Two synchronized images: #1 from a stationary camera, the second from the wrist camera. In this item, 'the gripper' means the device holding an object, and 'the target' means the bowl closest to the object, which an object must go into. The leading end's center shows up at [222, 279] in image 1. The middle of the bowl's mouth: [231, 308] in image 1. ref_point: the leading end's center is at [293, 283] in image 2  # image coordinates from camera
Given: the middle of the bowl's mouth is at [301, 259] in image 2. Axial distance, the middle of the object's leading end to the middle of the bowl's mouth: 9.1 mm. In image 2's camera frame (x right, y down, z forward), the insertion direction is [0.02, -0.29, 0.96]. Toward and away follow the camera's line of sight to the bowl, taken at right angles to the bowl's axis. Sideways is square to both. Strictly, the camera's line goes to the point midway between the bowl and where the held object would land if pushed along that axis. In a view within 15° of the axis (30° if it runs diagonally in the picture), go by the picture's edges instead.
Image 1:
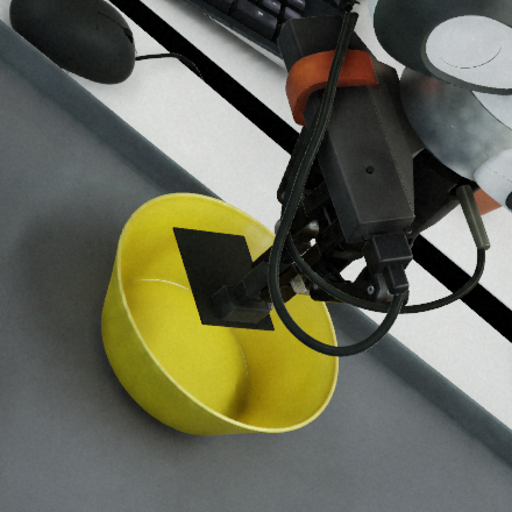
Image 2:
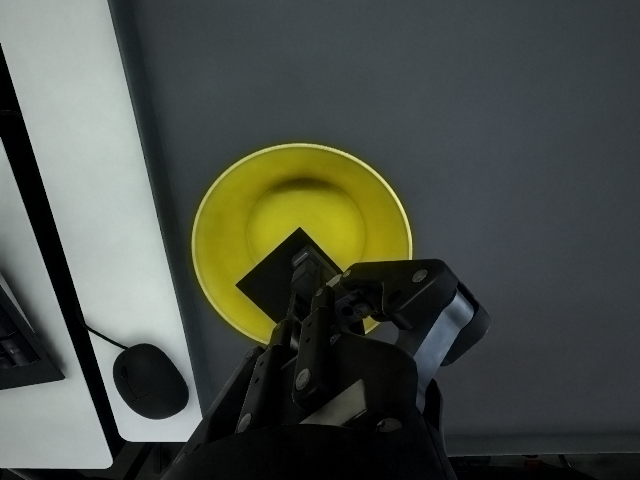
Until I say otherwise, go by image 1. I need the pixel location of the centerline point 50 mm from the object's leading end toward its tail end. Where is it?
[270, 240]

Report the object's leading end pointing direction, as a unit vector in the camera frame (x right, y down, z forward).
[-0.59, 0.50, 0.63]

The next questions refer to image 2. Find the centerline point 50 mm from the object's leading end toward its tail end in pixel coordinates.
[285, 317]

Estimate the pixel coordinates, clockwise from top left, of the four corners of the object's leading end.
[235, 284], [299, 226], [352, 281], [288, 333]

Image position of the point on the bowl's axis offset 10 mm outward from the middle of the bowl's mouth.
[300, 263]

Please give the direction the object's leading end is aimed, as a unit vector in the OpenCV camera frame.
[0.02, -0.28, 0.96]

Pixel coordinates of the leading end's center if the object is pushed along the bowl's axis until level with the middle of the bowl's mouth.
[295, 278]

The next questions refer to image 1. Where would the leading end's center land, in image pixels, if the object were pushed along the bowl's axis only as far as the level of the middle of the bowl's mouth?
[214, 287]

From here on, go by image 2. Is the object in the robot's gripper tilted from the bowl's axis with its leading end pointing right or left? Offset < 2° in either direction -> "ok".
ok

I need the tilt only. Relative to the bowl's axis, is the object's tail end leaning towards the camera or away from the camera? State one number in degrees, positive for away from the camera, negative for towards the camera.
-1

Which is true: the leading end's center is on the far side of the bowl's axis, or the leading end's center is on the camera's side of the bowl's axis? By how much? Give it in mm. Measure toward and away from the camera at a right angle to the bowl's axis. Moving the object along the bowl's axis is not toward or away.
far side, 17.6 mm
